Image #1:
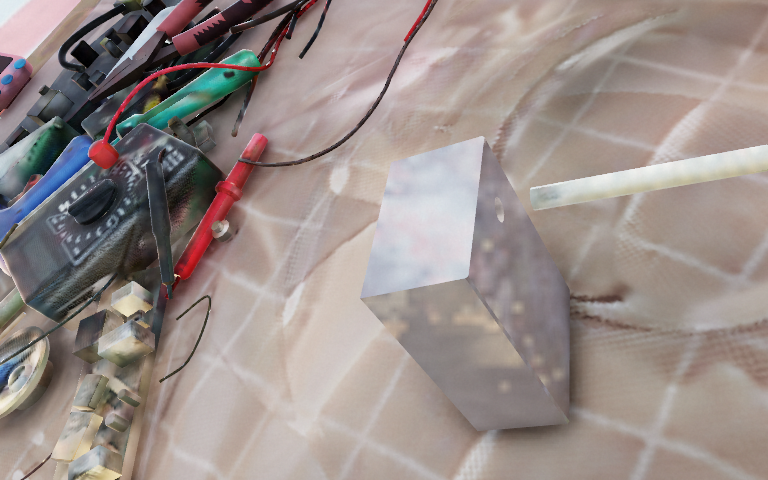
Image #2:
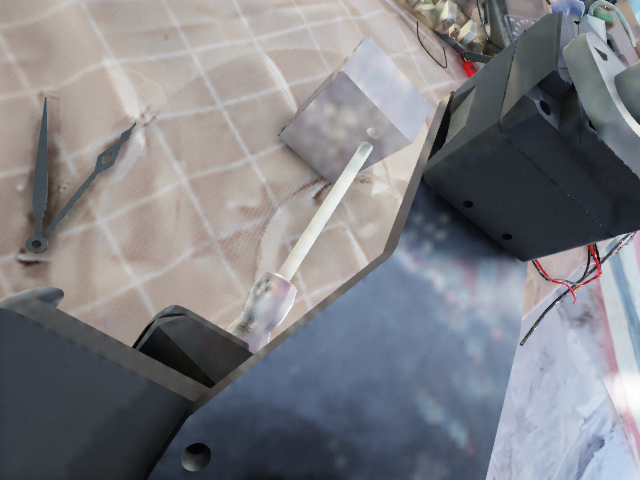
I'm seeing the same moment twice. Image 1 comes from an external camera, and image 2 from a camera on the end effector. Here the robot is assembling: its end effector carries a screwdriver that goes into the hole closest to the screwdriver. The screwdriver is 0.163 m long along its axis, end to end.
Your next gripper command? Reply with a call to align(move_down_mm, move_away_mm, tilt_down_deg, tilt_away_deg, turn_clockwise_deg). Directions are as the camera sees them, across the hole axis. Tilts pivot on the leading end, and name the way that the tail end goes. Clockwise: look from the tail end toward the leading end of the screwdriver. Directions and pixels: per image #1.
align(0.6, 0.0, -2, -5, 0)
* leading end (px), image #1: [532, 199]
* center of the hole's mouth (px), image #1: [499, 209]
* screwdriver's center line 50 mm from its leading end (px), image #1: [736, 158]
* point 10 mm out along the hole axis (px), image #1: [534, 201]
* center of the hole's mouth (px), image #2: [373, 133]
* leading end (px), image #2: [367, 145]
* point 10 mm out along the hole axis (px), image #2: [365, 146]
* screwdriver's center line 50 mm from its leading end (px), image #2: [320, 225]
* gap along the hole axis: 9.6 mm
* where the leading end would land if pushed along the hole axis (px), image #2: [374, 133]
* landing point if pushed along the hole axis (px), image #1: [498, 207]

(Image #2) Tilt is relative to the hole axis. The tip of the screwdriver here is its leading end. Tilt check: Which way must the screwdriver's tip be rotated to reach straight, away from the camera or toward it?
The tip must be rotated 6° away from the camera.
